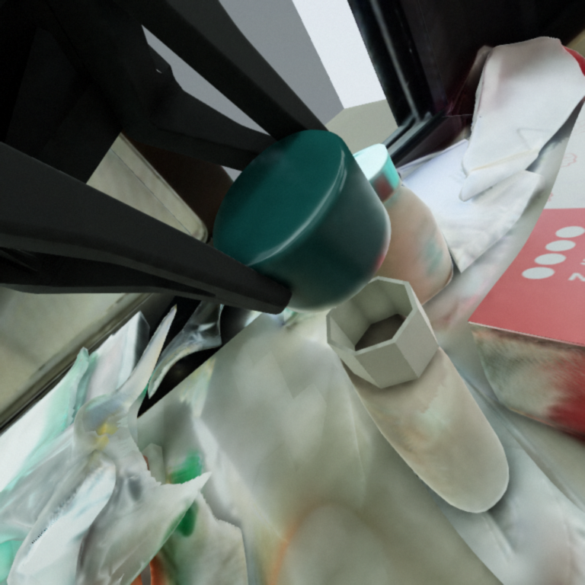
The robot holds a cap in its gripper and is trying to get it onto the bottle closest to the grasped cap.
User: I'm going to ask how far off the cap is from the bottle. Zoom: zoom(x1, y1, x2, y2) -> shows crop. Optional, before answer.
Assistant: zoom(200, 130, 490, 420)
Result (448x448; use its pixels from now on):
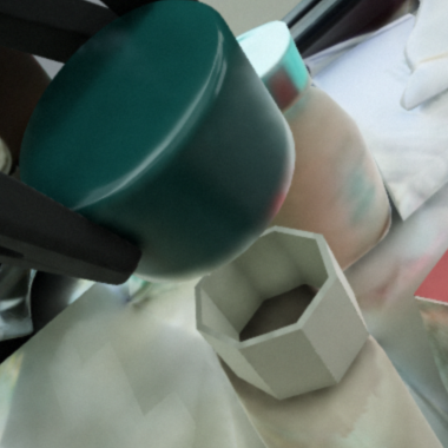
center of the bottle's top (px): (258, 281)
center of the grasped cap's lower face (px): (189, 183)
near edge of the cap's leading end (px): (242, 253)
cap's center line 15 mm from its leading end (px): (136, 130)
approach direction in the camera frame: [0.55, 0.65, 0.52]
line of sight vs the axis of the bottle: 47°
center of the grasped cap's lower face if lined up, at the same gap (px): (191, 183)
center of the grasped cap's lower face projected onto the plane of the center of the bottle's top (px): (256, 281)

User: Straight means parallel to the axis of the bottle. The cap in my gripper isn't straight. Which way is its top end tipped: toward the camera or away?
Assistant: Toward the camera.

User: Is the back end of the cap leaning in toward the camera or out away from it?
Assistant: toward

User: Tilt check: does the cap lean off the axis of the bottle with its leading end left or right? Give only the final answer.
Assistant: right

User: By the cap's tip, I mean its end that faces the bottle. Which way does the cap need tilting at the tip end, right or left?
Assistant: Left

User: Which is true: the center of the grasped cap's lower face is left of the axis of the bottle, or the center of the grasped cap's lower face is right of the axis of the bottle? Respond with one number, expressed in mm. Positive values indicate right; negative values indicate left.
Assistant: -0.2
